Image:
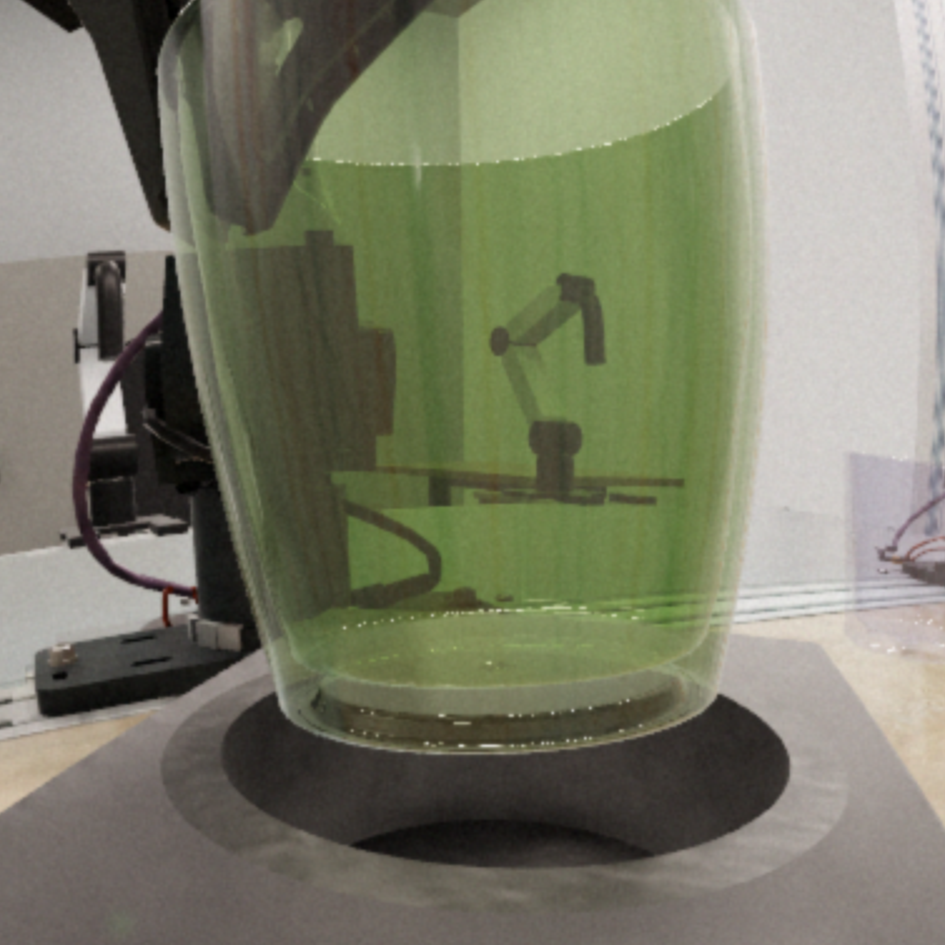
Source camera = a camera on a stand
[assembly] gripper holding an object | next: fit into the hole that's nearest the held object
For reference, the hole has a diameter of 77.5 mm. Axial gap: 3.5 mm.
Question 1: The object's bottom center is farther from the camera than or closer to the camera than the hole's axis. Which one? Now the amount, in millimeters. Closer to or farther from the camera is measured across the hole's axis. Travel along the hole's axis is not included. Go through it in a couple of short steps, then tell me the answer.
Bottom at (498, 688), hole at (506, 725)
Gap along the axis ≈ 3.5 mm
Pushed straight in, it lands at (498, 712)
Its miss has a component of 12.8 px farther from the camera
Scale that way ≈ 2.42 px/mm
Offset = 12.8 / 2.42 = 5.3 mm
So: farther, 5.3 mm

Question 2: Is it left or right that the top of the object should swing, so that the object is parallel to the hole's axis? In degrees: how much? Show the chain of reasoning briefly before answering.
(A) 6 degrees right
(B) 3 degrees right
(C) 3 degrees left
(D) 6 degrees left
Bottom at (498, 688)
50 mm back along its center line: (481, 331)
If it were straight, that would be at (500, 328)
The difference has a component of 19.2 px left
At about 7.6 px/mm, that's 19.2 / 7.6 = 2.5 mm
Its top leans asin(2.5 / 50) = 3° that way, so its bottom points right
So: B

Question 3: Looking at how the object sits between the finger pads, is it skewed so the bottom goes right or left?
left

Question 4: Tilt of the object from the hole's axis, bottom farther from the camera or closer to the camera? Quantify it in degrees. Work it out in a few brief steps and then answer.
If it were straight, the object would be seen about 72° from end-on
It's seen about 76° from end-on
Its top leans 76 - 72 = 4° farther from the camera, so its bottom points closer to the camera
So: closer, 4 degrees

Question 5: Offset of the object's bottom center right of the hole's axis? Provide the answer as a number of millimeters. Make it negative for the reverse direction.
-1.2

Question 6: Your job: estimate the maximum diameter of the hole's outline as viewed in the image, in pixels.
568 px

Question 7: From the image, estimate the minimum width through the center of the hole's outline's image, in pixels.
215 px

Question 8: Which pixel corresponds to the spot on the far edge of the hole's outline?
(506, 651)

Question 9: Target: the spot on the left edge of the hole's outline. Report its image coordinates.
(234, 720)

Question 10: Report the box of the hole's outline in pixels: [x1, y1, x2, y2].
[220, 651, 788, 868]

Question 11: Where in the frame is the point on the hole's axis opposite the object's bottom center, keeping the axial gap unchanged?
(506, 700)

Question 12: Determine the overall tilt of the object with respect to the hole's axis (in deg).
4 degrees
